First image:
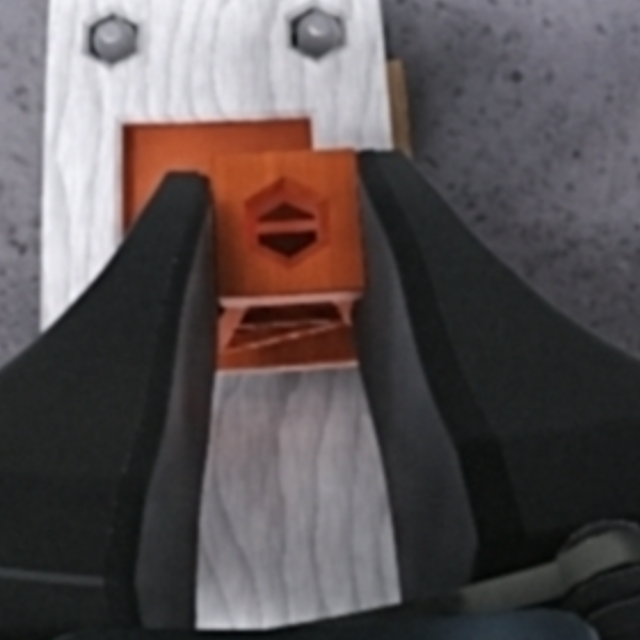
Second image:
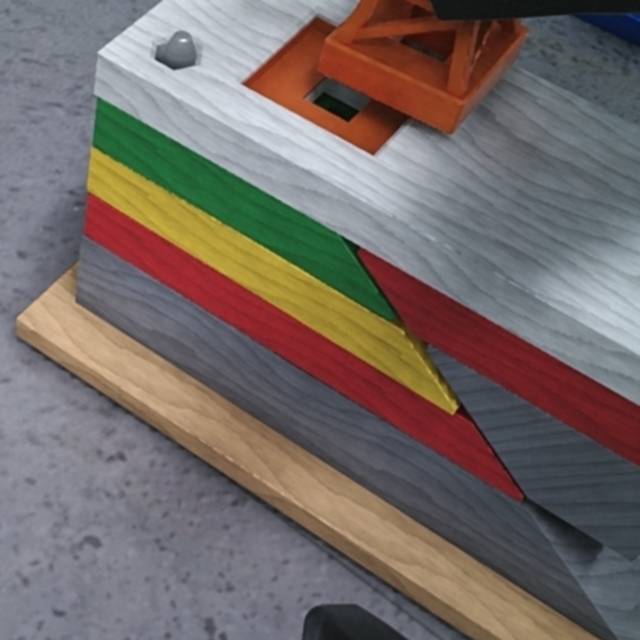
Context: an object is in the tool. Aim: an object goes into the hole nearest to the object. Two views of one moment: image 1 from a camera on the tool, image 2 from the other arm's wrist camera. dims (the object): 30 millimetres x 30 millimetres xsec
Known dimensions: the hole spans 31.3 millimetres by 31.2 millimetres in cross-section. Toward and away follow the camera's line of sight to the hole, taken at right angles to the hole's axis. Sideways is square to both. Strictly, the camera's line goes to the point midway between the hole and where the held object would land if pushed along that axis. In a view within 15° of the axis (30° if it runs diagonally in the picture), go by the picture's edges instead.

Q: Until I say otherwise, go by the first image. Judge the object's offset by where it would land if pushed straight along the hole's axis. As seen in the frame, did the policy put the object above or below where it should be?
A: Below
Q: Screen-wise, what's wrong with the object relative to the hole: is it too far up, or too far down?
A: It's too far down on the screen.
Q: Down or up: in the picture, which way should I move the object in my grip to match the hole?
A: up
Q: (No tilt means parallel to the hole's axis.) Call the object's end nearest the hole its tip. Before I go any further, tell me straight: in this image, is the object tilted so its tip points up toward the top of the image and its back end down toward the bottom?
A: No
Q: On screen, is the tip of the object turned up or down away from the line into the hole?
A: down
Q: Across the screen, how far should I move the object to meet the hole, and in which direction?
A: 10 mm to the left
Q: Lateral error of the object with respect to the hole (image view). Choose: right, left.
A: Right
